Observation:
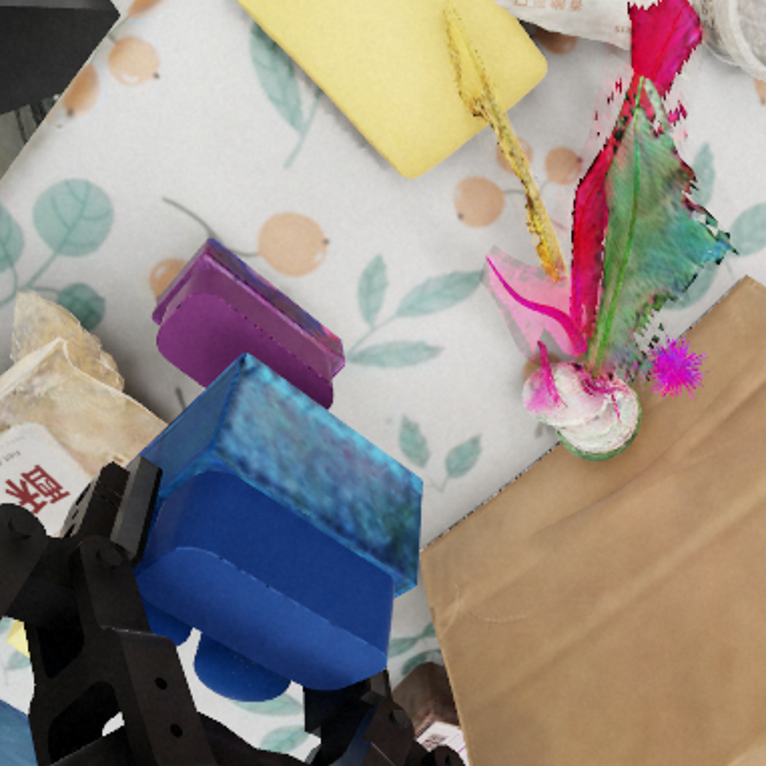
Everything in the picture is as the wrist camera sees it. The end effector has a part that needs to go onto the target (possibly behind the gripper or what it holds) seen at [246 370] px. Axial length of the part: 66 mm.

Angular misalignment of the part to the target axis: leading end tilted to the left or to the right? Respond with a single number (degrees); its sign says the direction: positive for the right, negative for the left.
8
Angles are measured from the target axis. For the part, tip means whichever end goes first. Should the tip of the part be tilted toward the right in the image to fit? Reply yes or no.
no
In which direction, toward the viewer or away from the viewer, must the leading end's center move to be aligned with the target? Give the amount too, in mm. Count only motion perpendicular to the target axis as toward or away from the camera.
Toward, 16.0 mm
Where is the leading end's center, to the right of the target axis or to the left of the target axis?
Right
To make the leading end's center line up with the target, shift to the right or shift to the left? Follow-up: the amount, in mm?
Left, 8.6 mm
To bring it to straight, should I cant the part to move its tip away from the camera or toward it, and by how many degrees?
Tip away from the camera, 12°
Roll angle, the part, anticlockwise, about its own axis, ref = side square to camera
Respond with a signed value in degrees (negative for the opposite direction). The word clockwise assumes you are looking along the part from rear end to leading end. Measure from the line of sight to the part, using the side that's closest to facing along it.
-28
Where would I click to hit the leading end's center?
(267, 476)
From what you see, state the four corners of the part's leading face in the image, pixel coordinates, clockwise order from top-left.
(123, 468), (245, 349), (426, 481), (284, 571)
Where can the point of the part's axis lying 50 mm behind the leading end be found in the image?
(229, 623)
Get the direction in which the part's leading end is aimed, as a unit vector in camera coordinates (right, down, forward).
[0.20, -0.55, 0.81]
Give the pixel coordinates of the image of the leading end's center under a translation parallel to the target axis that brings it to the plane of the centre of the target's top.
(270, 416)
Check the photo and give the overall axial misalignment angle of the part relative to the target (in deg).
15°
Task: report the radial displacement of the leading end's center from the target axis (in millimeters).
18.1 mm
